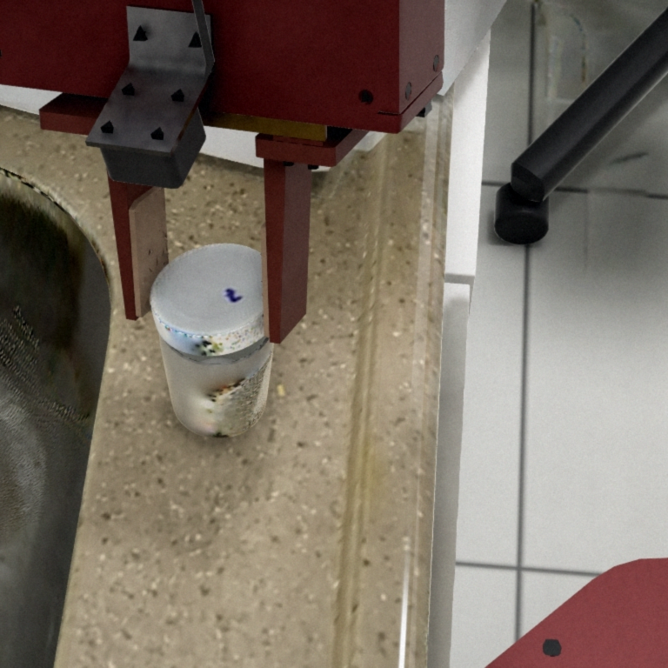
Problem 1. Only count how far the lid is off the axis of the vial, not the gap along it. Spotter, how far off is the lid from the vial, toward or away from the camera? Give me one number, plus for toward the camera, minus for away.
+1 mm
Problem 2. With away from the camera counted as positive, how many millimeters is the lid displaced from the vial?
-1 mm
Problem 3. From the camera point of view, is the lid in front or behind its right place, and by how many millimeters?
In front, 1 mm
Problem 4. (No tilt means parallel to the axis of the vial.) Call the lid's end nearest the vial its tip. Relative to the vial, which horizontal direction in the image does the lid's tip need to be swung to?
Left
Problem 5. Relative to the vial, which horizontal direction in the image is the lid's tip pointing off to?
Right
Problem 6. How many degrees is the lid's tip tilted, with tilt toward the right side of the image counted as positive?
9°
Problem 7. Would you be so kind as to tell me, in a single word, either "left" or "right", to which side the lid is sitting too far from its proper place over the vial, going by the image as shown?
right
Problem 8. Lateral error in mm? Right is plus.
1 mm
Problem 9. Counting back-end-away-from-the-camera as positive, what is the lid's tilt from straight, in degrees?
10 degrees
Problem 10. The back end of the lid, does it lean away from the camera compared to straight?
Yes
